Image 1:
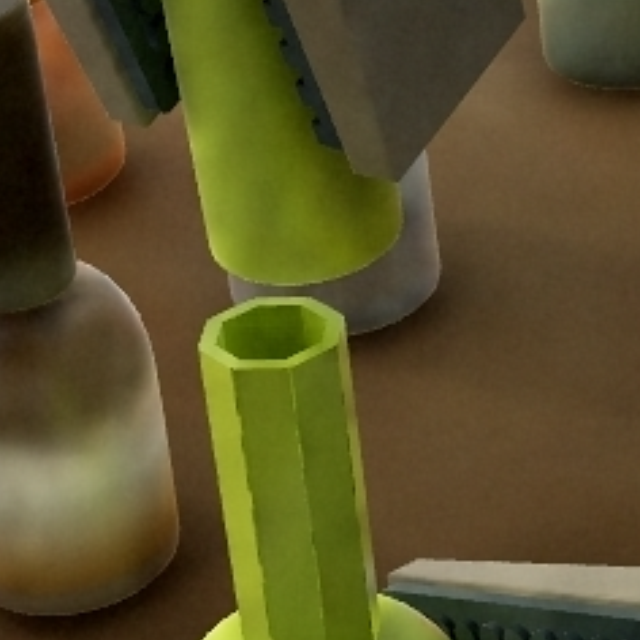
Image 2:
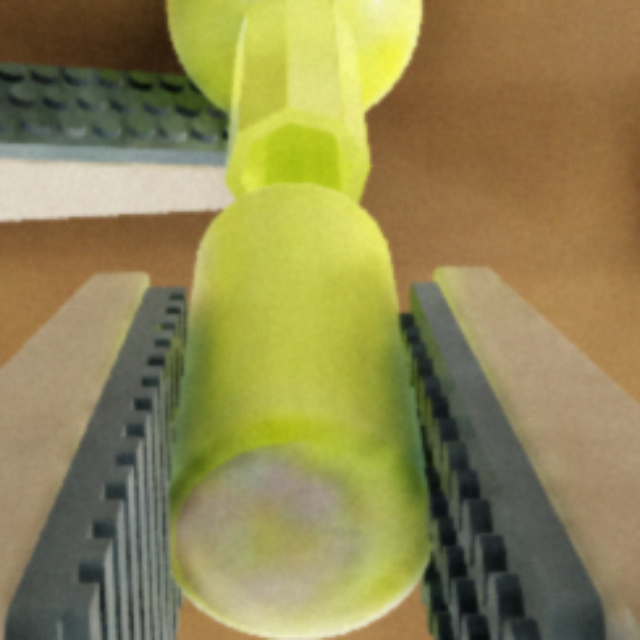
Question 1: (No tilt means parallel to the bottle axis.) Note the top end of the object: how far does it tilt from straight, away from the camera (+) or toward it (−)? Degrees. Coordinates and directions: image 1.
-2°
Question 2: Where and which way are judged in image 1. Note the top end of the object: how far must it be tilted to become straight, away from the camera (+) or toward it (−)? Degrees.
2°
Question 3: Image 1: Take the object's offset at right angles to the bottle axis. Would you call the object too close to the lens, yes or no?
No
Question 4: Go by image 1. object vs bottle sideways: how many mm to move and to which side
4.2 mm, left
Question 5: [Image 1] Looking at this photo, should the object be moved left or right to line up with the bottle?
It should be moved left.
